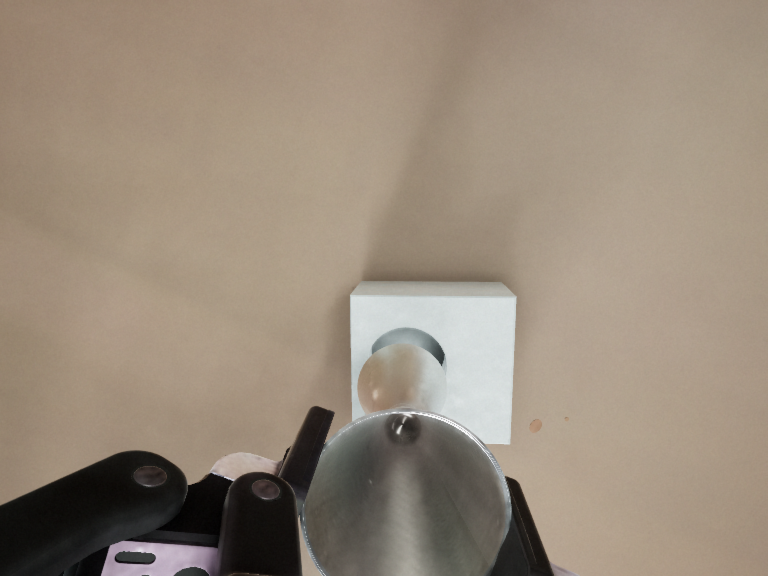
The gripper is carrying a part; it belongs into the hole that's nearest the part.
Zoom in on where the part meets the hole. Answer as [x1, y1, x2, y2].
[240, 146, 670, 576]
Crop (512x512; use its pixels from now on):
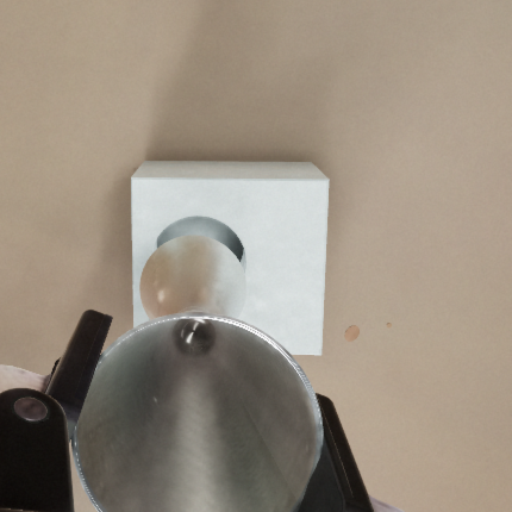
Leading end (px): x=193, y=288
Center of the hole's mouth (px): x=198, y=262
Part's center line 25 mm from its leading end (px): x=193, y=305
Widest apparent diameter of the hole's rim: 96 px
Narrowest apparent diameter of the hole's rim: 91 px
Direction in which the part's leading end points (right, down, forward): [0.03, -0.03, 1.00]
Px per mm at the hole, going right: 2.2
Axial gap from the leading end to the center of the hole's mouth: 35.1 mm
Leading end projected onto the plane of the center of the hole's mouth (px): x=196, y=259
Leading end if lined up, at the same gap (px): x=195, y=291
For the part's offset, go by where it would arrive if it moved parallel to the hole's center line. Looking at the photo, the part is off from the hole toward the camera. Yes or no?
Yes
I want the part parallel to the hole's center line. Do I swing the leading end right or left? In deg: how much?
1.9° right
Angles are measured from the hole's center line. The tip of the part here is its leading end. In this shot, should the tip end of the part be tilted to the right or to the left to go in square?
It should be tilted to the right.
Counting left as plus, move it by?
-1.0 mm
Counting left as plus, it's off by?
1.0 mm
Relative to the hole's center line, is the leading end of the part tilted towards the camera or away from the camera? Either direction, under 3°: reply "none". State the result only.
Away
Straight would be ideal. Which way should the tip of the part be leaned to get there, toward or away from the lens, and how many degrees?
Toward the lens, 8.1°
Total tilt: 8.4°
